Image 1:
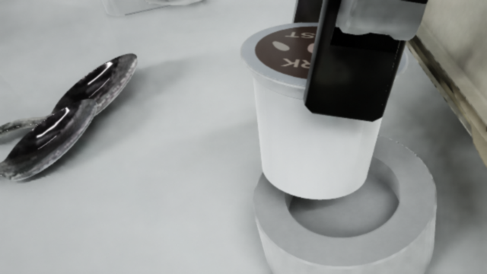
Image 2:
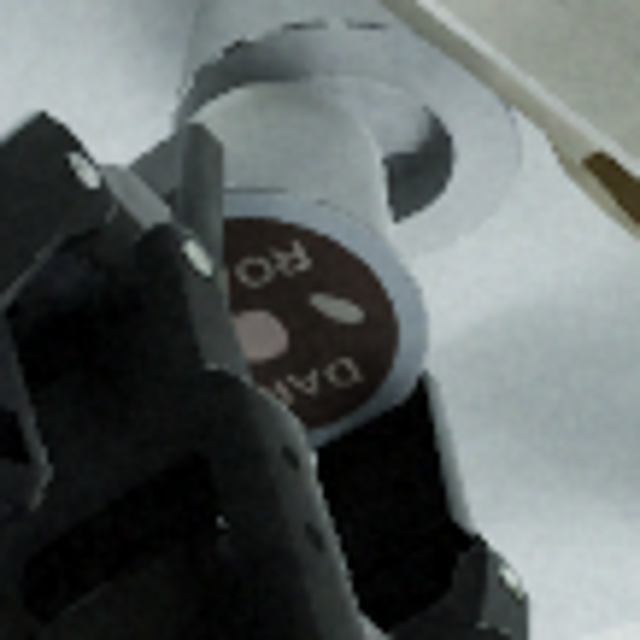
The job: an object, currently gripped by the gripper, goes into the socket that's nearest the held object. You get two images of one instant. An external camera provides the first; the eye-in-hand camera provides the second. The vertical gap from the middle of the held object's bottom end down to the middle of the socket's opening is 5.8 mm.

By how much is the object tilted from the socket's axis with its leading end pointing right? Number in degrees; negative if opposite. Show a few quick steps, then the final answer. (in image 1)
Leading end at (314, 167)
20 mm back along its center line: (318, 118)
If it were straight, that would be at (307, 125)
The difference has a component of 11.0 px right
At about 3.04 px/mm, that's 11.0 / 3.04 = 3.6 mm
Its rear end leans asin(3.6 / 20) = 10° that way, so its leading end points left
=> -10

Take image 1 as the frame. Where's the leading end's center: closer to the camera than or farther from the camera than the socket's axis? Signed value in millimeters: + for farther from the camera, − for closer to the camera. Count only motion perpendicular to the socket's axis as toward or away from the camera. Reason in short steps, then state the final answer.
Image 1: leading end at (314, 167), socket at (341, 191)
Image 2: leading end at (278, 173), socket at (343, 157)
Let g be the gap along the axis, d the offset away from image 1's camera, and s the offset to the right in image 1
s ≈ -8.4 mm
In image 1 it looks 9.1 mm out along the axis: 0.66 g + 0.75 d + 0.02 s = 9.1
In image 2 it looks 4.0 mm out along the axis: 0.73 g - 0.53 d - 0.44 s = 4.0
Solving: g = 5.7 mm, d = 7.3 mm
=> 7.3

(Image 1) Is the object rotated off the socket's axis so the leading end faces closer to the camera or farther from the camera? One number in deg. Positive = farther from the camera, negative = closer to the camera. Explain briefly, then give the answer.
If it were straight, the object would be seen about 44° from end-on
It's seen about 55° from end-on
Its rear end leans 55 - 44 = 11° farther from the camera, so its leading end points closer to the camera
=> -11

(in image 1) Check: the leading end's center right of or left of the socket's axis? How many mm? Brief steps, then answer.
Leading end at (314, 167), socket at (341, 191)
Gap along the axis ≈ 5.8 mm
Pushed straight in, it lands at (315, 178)
Its miss has a component of 23.9 px left
Scale that way ≈ 2.86 px/mm
Offset = 23.9 / 2.86 = 8.4 mm
=> left, 8.4 mm
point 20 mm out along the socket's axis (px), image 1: (337, 150)
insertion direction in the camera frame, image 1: [0.19, 0.73, 0.66]
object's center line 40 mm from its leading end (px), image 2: (259, 314)
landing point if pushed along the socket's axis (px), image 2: (281, 150)

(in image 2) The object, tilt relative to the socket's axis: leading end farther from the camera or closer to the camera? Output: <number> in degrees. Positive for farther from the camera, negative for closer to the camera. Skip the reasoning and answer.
15

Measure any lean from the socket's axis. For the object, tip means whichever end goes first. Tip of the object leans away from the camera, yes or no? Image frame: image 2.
Yes
